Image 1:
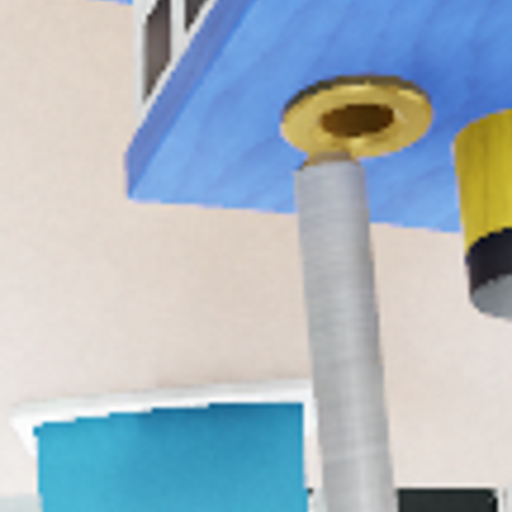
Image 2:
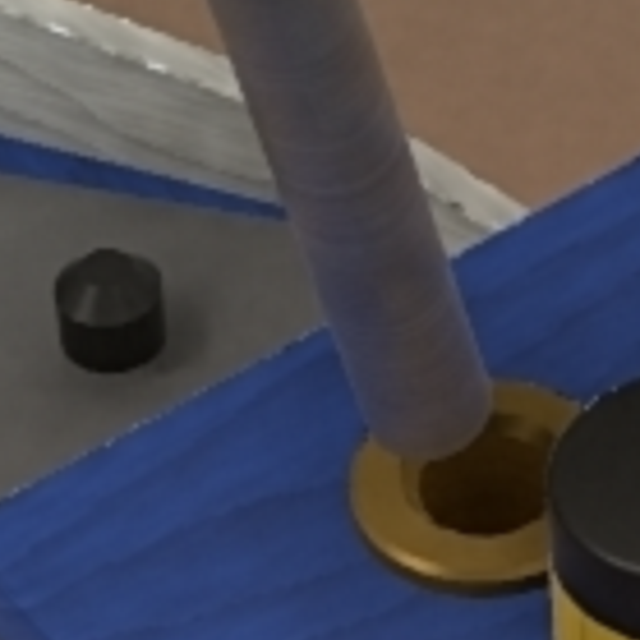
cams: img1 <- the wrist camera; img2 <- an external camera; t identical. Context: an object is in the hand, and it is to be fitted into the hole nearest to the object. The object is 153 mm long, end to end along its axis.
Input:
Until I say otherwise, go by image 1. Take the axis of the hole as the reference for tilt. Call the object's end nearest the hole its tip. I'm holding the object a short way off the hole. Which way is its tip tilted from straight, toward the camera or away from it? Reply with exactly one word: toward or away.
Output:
toward

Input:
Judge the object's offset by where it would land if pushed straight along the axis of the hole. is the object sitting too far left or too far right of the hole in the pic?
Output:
too far left

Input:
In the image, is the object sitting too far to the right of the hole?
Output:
No
